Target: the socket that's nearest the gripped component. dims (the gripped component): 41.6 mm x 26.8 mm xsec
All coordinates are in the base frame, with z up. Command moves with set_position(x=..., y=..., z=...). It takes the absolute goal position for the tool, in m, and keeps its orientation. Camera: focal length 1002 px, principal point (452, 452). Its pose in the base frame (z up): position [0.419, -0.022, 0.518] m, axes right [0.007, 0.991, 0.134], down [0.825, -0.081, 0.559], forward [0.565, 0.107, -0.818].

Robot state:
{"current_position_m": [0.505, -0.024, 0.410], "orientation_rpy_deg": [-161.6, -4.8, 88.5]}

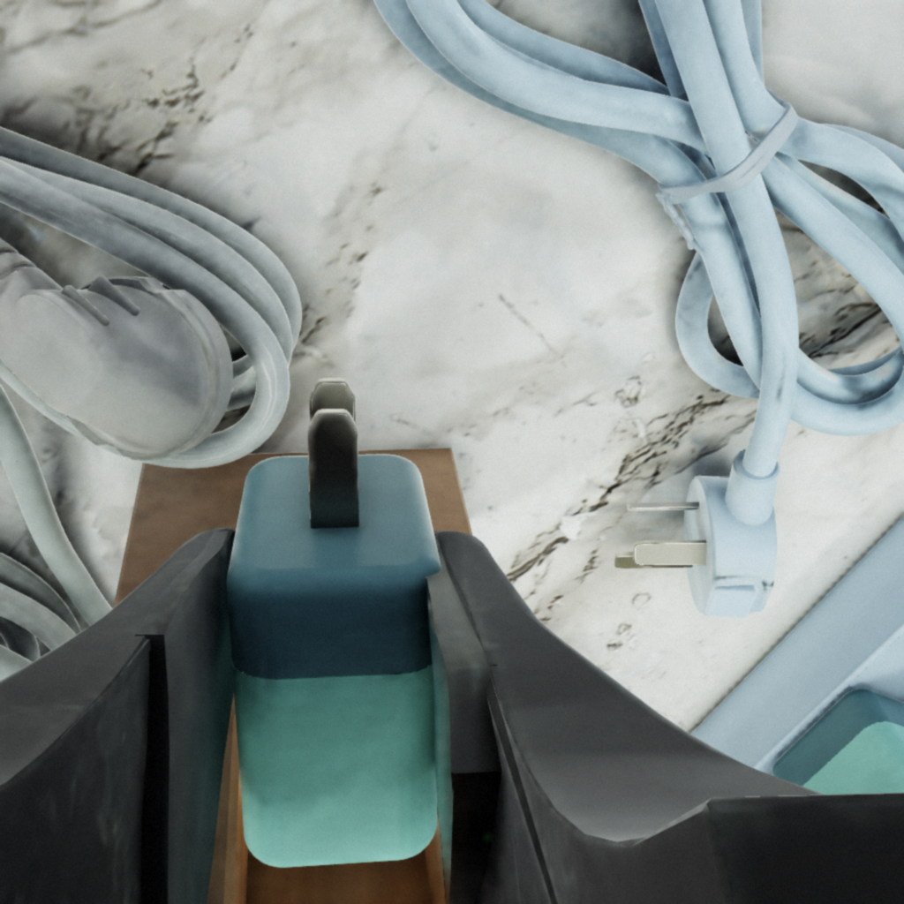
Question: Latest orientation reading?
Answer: [-161.6, -4.8, 88.5]
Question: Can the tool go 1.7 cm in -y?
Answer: set_position(x=0.505, y=-0.041, z=0.410)
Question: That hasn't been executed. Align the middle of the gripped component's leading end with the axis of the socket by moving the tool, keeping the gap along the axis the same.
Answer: set_position(x=0.505, y=-0.024, z=0.406)
